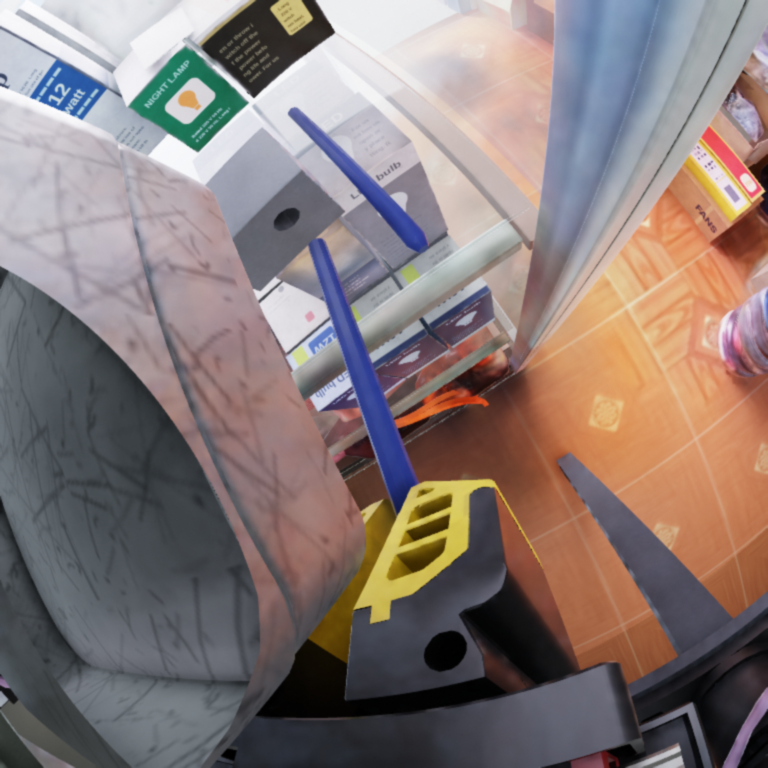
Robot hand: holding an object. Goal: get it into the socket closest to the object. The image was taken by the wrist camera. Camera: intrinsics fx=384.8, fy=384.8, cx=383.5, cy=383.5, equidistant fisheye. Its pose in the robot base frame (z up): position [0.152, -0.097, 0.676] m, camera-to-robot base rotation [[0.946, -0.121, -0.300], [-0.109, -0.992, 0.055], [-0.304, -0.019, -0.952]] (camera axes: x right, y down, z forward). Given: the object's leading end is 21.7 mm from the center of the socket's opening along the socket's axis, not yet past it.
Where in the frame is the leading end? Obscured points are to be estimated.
[316, 244]
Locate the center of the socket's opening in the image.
[286, 219]
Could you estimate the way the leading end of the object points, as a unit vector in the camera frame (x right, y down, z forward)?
[-0.33, -0.86, 0.38]
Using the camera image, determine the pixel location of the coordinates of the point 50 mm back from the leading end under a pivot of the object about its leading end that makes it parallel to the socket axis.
[382, 330]
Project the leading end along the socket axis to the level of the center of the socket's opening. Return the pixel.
[294, 215]
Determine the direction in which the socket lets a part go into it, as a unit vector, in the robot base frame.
[-0.50, 0.86, 0.00]
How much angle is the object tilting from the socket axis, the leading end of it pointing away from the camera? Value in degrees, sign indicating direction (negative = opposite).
12.6
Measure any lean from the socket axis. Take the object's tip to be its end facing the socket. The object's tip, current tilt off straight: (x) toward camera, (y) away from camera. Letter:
y
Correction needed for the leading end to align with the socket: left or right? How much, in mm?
left, 3.9 mm
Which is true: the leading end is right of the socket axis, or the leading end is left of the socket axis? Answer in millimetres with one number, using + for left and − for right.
-3.9
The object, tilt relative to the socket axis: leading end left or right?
right
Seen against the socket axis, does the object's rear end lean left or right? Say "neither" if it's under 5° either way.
left
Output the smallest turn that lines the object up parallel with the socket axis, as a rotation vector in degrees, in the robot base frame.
[12, 7, 11]
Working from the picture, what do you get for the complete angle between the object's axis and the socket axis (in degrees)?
18.0°
